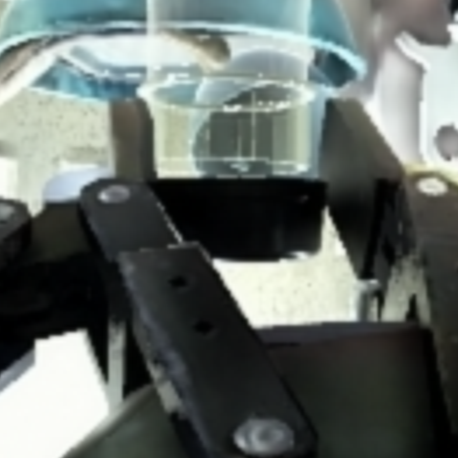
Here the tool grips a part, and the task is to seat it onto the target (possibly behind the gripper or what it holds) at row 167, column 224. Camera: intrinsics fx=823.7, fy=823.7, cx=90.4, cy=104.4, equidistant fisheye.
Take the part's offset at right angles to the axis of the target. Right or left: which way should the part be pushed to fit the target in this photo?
It should be pushed to the left.

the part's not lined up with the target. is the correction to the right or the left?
to the left

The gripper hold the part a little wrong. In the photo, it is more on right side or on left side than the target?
Right side

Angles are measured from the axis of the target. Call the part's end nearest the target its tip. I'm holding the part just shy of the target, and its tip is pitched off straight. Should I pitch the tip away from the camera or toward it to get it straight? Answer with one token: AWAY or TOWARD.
AWAY

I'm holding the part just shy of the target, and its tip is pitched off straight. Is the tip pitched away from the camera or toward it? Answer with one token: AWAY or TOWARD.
TOWARD

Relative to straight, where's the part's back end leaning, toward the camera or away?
It's leaning away from the camera.
